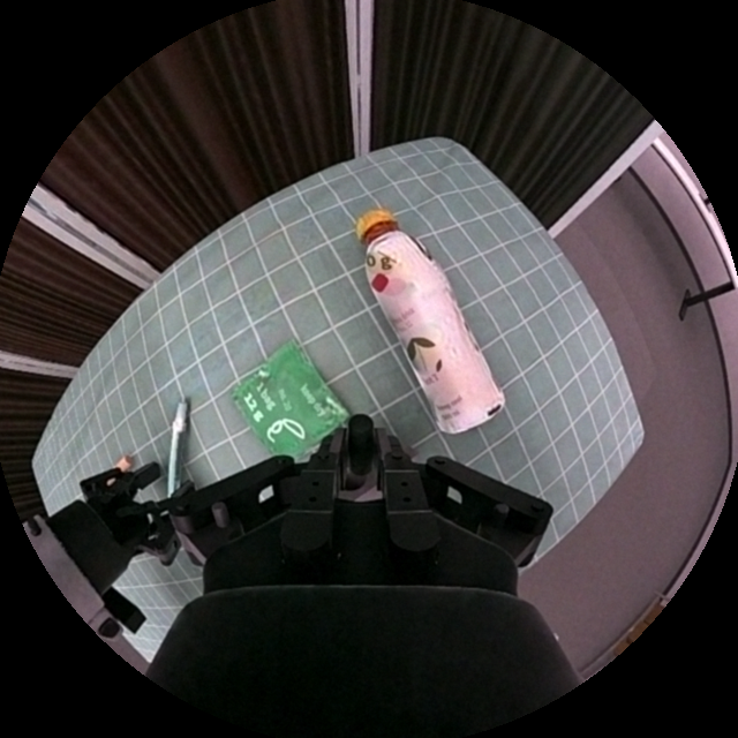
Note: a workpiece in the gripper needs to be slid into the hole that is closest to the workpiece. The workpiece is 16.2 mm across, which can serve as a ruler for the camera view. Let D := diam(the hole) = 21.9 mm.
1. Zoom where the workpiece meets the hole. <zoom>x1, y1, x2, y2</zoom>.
<zoom>320, 390, 440, 510</zoom>
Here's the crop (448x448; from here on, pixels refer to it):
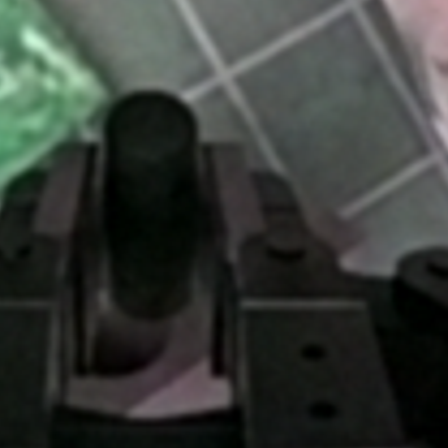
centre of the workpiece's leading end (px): [151, 282]
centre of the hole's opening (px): [111, 332]
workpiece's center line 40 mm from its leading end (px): [150, 129]
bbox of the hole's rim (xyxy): [51, 290, 171, 378]
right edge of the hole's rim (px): [171, 328]
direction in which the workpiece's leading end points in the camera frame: [-0.02, 0.82, 0.57]
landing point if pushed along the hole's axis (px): [154, 332]
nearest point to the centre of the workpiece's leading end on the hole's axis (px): [106, 282]

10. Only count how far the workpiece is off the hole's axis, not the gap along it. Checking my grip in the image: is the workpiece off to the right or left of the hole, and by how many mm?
Right, 7.8 mm

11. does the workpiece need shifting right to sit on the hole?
no

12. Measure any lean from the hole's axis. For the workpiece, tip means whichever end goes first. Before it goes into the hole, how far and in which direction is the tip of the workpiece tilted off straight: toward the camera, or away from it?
9.9° away from the camera

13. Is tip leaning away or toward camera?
away

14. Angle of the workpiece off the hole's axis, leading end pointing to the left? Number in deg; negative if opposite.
1.1
